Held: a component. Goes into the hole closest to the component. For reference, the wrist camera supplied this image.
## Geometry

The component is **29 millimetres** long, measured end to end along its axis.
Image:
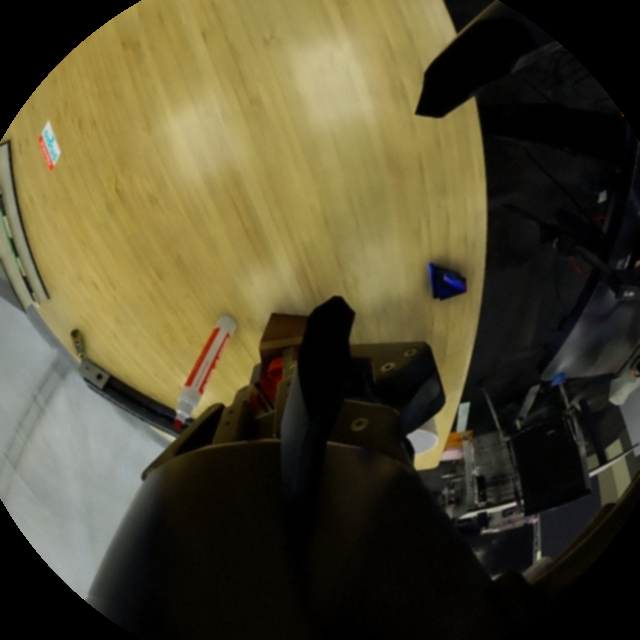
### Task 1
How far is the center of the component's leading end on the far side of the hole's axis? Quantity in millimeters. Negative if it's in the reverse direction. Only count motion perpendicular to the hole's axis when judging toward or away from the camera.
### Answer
0
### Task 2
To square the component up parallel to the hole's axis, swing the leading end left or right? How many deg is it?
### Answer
left, 3 degrees
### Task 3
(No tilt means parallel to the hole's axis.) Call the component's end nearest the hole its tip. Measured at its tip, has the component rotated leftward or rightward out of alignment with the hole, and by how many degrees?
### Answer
Rightward, 3°
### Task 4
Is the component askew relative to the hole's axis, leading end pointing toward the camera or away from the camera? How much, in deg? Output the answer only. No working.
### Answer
0 degrees
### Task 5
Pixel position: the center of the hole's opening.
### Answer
(281, 366)
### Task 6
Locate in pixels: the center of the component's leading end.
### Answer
(280, 367)
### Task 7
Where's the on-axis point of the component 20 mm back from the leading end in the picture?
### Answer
(280, 378)
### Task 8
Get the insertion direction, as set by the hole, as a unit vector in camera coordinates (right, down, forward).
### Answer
[-0.20, -0.18, 0.96]
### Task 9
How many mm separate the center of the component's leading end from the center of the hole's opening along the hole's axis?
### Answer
1 mm
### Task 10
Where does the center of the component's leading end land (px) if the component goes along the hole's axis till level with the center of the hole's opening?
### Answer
(280, 366)
